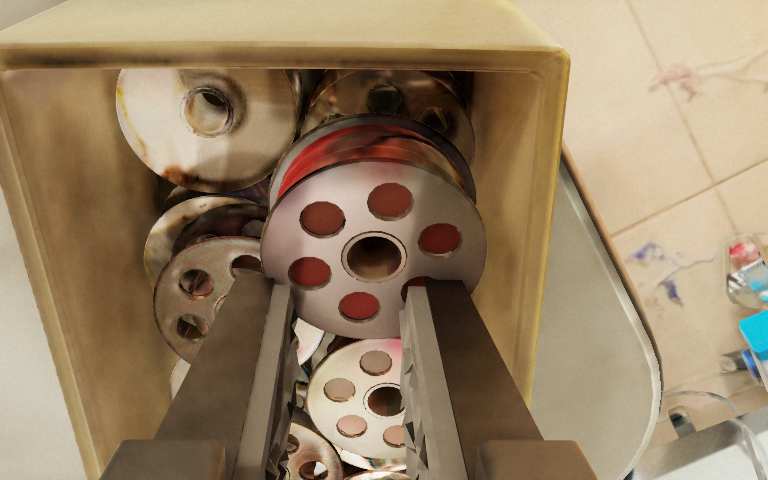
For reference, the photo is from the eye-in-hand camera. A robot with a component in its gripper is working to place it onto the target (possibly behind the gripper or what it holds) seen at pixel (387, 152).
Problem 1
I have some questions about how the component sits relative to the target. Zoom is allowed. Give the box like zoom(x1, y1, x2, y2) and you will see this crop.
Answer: zoom(240, 0, 630, 390)
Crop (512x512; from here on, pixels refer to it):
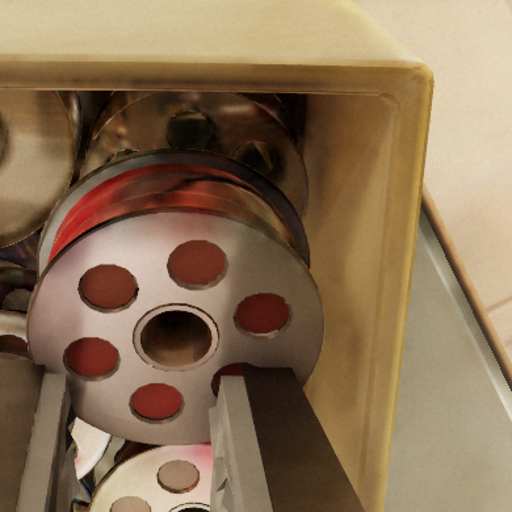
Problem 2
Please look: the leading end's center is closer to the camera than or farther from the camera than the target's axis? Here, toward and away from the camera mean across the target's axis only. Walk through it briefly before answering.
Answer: Leading end at [173, 268], target at [193, 200]
Gap along the axis ≈ 17.6 mm
Pushed straight on, it lands at [175, 194]
Its miss has a component of 5.5 px closer to the camera
Scale that way ≈ 8.22 px/mm
Offset = 5.5 / 8.22 = 0.7 mm
So: Closer
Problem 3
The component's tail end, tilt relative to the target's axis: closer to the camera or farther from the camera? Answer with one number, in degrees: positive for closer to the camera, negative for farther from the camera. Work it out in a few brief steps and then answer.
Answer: Leading end at [173, 268]
10 mm back along its center line: [175, 331]
If it were straight, that would be at [172, 321]
The difference has a component of 10.3 px farther from the camera
At about 9.64 px/mm, that's 10.3 / 9.64 = 1.1 mm
Its tail end leans asin(1.1 / 10) = 6° that way, so its leading end points closer to the camera
So: -6
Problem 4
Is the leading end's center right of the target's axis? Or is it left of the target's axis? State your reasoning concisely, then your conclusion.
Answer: Leading end at [173, 268], target at [193, 200]
Gap along the axis ≈ 17.6 mm
Pushed straight on, it lands at [175, 194]
Its miss has a component of 17.8 px left
Scale that way ≈ 8.94 px/mm
Offset = 17.8 / 8.94 = 2.0 mm
So: Left
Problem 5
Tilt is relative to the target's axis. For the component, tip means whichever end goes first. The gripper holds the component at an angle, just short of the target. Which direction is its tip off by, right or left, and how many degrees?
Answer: Left, 2 degrees
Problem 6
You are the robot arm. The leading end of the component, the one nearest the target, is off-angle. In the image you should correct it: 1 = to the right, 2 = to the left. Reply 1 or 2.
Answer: 1
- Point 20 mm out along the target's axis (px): [194, 286]
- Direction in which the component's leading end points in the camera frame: [-0.03, -0.60, 0.80]
